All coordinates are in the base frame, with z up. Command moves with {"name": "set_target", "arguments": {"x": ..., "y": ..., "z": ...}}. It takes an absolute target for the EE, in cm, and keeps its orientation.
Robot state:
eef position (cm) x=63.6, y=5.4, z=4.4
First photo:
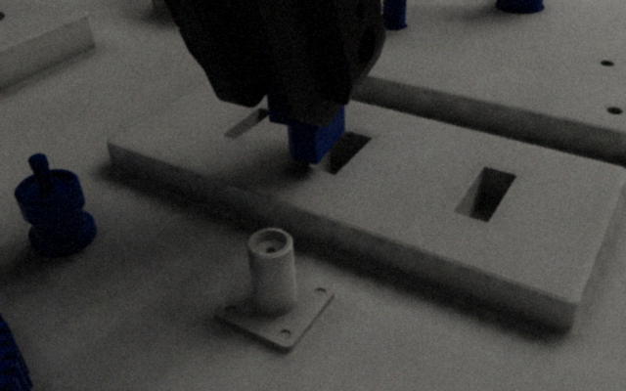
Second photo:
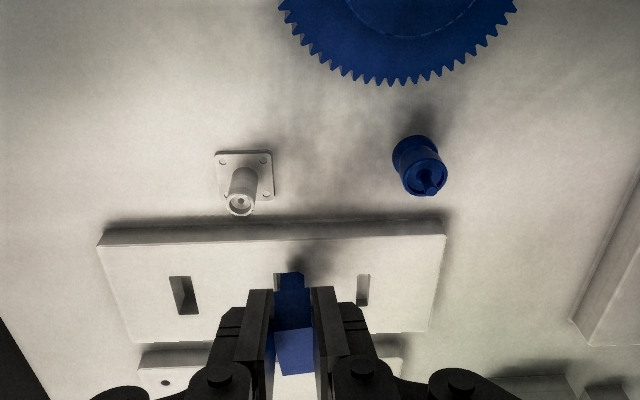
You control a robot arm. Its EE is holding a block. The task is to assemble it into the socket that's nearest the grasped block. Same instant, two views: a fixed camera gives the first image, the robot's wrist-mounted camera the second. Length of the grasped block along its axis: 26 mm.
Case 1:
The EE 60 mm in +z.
{"name": "set_target", "arguments": {"x": 63.6, "y": 5.4, "z": 10.4}}
